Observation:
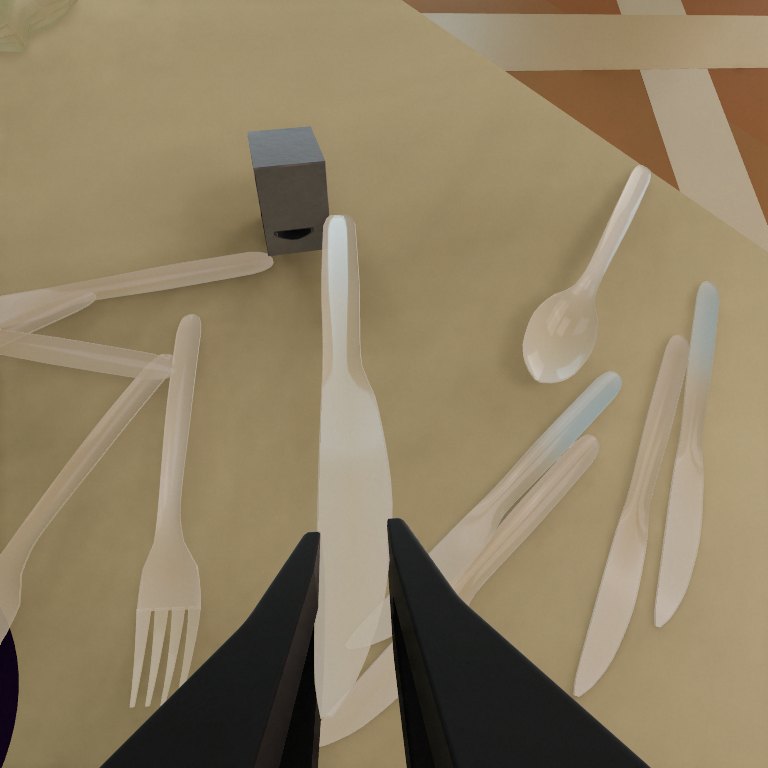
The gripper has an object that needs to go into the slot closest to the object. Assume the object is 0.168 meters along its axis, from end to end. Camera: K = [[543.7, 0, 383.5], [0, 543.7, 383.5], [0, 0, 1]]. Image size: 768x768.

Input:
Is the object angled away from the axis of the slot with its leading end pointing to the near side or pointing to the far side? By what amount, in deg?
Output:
2° to the far side
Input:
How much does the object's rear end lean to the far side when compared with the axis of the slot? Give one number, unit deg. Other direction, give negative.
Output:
-2
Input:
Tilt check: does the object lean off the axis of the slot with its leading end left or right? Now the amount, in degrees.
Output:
9° right
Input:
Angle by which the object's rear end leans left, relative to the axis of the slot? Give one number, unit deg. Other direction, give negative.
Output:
+9
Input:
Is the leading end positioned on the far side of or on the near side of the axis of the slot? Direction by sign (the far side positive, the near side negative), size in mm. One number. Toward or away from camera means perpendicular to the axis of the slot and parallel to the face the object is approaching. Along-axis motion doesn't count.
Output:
-2.6
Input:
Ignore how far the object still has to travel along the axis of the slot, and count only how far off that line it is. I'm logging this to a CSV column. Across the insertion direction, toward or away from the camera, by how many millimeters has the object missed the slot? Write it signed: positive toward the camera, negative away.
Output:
2.6
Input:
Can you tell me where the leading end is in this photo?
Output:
[339, 215]
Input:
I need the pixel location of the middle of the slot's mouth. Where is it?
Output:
[294, 234]
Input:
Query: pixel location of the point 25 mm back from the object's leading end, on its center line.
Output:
[340, 249]
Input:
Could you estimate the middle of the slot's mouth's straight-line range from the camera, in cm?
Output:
21.9 cm
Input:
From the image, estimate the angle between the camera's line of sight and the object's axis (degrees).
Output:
27
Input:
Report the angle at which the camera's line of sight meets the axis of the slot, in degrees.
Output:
29
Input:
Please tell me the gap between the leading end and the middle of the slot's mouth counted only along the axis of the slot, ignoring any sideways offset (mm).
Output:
1.1
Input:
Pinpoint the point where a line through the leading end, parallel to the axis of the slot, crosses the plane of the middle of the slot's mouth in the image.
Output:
[338, 213]
